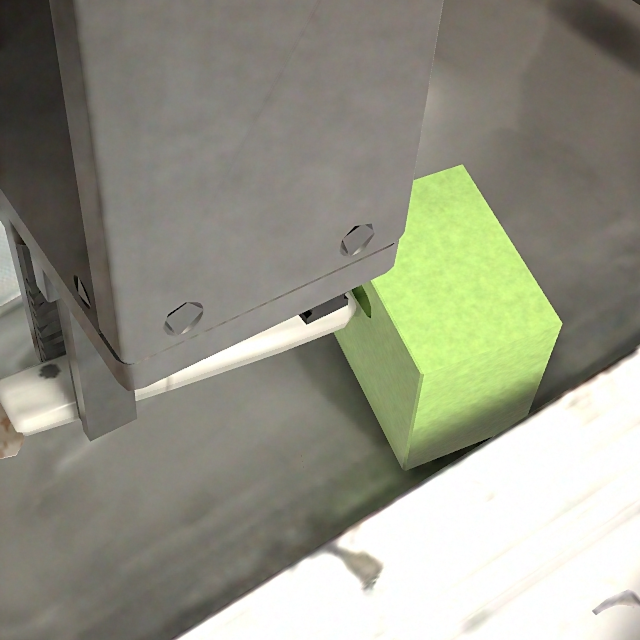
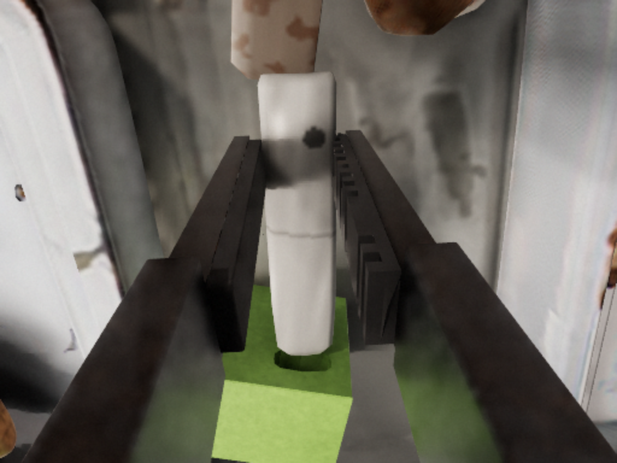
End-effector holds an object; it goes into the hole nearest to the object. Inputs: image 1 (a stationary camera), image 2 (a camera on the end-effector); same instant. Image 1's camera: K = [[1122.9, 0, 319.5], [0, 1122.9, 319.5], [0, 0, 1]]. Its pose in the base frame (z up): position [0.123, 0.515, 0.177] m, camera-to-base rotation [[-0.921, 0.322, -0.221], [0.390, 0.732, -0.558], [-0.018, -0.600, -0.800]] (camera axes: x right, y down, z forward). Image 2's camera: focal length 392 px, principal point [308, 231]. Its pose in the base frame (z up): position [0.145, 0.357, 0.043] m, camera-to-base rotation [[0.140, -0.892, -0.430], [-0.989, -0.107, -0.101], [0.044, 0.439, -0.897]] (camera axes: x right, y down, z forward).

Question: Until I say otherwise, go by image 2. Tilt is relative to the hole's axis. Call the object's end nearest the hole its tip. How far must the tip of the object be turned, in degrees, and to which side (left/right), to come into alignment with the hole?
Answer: 7 degrees, left
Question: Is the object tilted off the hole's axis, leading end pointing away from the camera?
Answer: Yes
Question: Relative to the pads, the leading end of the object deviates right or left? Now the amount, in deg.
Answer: Left, 2°
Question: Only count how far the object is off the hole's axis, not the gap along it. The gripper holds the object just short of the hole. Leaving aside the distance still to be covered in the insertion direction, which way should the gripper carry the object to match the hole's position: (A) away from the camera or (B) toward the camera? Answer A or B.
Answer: B
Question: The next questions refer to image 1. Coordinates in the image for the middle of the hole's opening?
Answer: [355, 285]
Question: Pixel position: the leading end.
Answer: [344, 292]
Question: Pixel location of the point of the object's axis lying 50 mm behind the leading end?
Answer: [182, 347]
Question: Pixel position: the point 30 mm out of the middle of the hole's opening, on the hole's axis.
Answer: [253, 320]
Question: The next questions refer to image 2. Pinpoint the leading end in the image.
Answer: [305, 350]
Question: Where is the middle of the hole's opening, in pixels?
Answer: [302, 360]
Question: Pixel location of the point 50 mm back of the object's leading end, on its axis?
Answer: [303, 245]
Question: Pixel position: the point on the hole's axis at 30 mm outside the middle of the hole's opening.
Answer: [315, 291]
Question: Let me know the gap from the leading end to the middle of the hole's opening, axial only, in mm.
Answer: 3 mm
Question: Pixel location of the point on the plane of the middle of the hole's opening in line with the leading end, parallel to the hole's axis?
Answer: [303, 356]
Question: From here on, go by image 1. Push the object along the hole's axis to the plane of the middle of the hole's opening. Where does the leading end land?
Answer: [354, 288]
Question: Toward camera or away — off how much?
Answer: 2 mm away from the camera.
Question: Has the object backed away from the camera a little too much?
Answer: Yes
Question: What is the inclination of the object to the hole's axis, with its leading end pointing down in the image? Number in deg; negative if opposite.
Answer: 0
